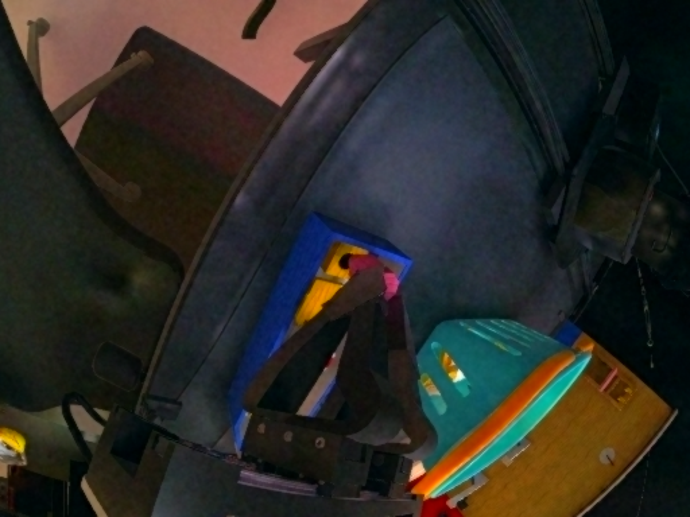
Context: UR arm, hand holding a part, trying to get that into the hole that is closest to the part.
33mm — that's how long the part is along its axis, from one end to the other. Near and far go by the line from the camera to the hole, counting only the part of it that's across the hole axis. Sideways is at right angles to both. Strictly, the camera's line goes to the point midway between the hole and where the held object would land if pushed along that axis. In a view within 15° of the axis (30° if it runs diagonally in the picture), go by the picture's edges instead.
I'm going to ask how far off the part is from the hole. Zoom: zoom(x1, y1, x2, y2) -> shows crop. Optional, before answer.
zoom(250, 150, 390, 290)
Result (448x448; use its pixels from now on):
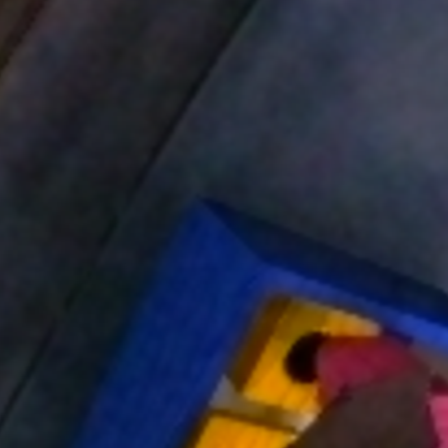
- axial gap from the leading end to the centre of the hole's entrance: 8.7 mm
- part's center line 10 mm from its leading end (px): [360, 378]
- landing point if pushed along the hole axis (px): [314, 331]
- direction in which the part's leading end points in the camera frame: [-0.40, -0.41, 0.82]
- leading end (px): [335, 354]
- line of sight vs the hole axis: 41 degrees
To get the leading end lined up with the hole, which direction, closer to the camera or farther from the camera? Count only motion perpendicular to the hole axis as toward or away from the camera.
farther
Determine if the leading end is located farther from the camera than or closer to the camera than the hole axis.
closer
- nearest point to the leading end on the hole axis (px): [334, 383]
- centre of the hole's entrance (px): [313, 360]
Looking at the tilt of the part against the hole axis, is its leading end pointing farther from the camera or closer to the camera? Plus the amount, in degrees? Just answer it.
5 degrees farther
